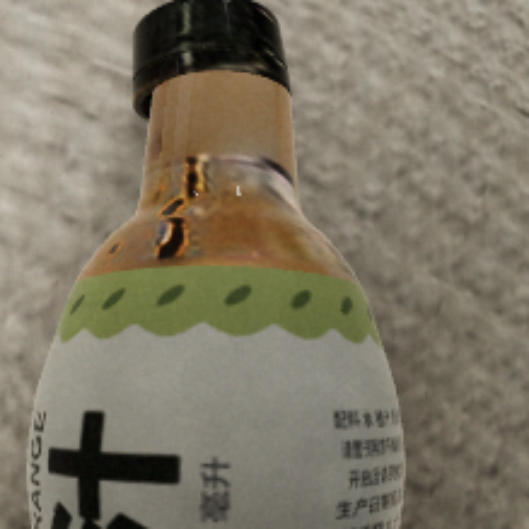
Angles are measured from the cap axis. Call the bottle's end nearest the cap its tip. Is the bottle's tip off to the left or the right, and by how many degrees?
The right, 6°

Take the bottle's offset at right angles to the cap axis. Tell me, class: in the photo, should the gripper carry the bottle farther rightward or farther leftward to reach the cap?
It should carry it farther leftward.

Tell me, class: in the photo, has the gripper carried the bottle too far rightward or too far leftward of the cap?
It has carried it too far rightward.

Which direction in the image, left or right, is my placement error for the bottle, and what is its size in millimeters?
Right, 2 mm

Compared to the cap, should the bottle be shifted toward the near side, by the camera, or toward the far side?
Toward the far side, 7 mm.

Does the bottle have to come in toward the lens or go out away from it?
out
